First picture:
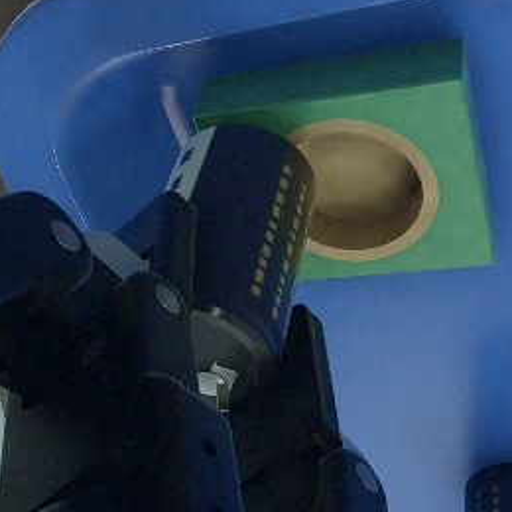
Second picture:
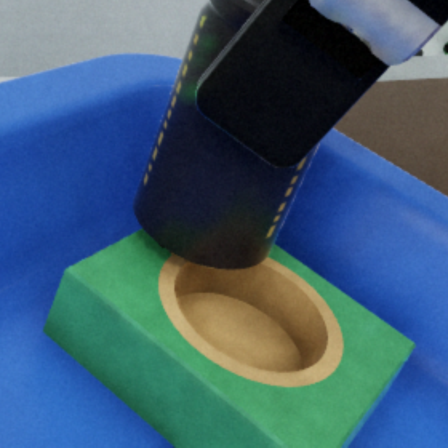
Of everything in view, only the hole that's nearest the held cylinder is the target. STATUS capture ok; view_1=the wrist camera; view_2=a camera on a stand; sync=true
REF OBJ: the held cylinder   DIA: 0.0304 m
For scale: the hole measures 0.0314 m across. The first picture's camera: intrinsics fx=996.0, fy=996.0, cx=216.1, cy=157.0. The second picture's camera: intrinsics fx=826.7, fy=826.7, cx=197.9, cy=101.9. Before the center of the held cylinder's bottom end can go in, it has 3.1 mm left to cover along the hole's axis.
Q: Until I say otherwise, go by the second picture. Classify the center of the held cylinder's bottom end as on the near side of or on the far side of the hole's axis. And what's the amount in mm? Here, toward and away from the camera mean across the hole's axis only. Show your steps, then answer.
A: The second picture: leading end at (201, 224), hole at (251, 308)
The first picture: leading end at (245, 180), hole at (347, 193)
Let g be the gap along the axis, d the offset away from the second picture's camera, and s the offset to the right in the second picture
s ≈ -16.1 mm
In the second picture it looks 10.3 mm out along the axis: 0.81 g + 0.58 d + 0.04 s = 10.3
In the first picture it looks 0.5 mm out along the axis: 0.61 g - 0.63 d - 0.48 s = 0.5
Solving: g = 3.1 mm, d = 14.5 mm
Answer: Far side, 14.5 mm
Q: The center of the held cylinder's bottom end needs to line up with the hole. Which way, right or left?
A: Right
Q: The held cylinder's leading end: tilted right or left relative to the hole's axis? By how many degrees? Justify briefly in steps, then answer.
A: Leading end at (201, 224)
10 mm back along its center line: (217, 185)
If it were straight, that would be at (218, 185)
The difference has a component of 1.3 px left
At about 4.94 px/mm, that's 1.3 / 4.94 = 0.3 mm
Its tail end leans asin(0.3 / 10) = 2° that way, so its leading end points right
Answer: Right, 2°
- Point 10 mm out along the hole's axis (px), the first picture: (343, 223)
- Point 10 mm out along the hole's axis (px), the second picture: (271, 268)
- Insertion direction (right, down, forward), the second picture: [-0.34, 0.84, 0.41]
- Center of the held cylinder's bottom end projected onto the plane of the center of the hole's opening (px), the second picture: (196, 235)
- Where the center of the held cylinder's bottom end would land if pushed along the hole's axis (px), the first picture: (248, 171)
